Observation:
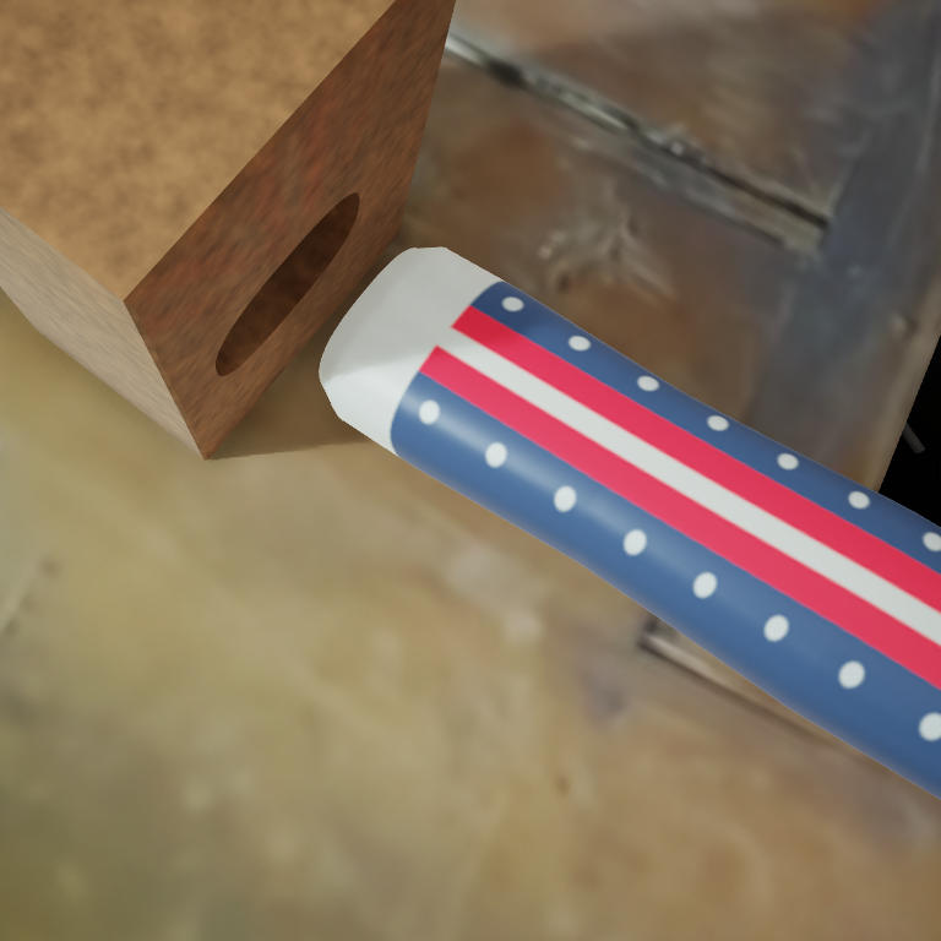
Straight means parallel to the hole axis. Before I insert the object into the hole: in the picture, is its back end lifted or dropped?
Lifted

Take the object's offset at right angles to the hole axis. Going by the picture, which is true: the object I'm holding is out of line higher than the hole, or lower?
higher

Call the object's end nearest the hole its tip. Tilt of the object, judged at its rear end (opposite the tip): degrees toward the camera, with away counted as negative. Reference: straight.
19°

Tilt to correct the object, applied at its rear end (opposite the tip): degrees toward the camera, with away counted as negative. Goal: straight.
-19°
